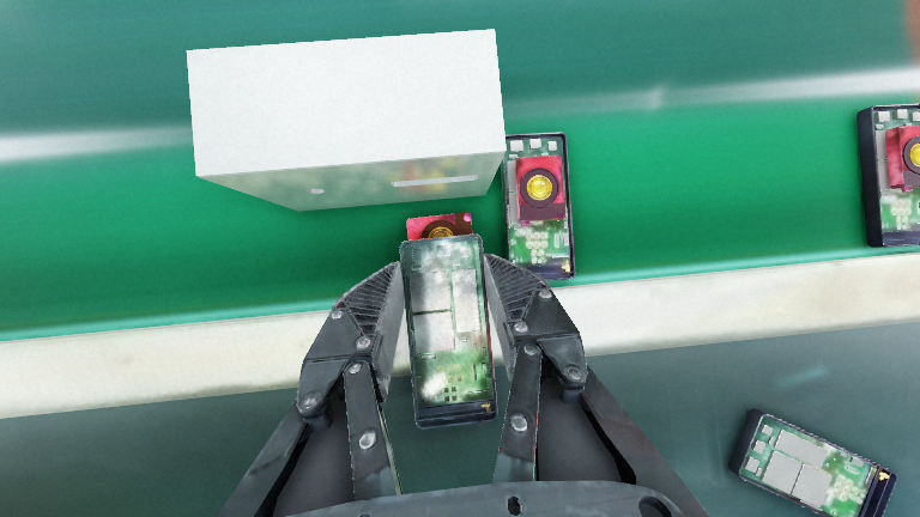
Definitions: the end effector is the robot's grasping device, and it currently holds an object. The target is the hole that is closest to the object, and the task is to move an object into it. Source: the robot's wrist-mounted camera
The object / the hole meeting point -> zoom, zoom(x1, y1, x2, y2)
zoom(220, 40, 640, 460)
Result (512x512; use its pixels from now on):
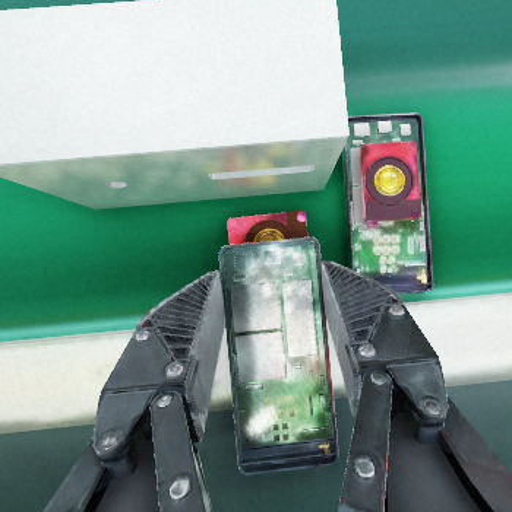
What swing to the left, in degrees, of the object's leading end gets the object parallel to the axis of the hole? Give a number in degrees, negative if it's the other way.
-1
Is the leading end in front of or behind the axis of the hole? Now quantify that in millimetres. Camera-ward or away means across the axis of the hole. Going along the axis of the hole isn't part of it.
Unclear from this view: somewhere between 2 mm behind and 12 mm behind. A closer look or another angle would help.
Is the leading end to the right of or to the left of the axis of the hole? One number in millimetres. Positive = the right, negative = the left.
0
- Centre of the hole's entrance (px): [262, 172]
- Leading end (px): [268, 241]
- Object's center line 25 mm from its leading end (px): [273, 291]
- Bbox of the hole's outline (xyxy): [207, 165, 315, 179]
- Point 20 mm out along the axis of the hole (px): [266, 212]
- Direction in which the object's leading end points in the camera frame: [-0.10, -0.99, 0.00]
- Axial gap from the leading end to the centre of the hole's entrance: 34 mm
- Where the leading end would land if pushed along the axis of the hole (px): [262, 174]
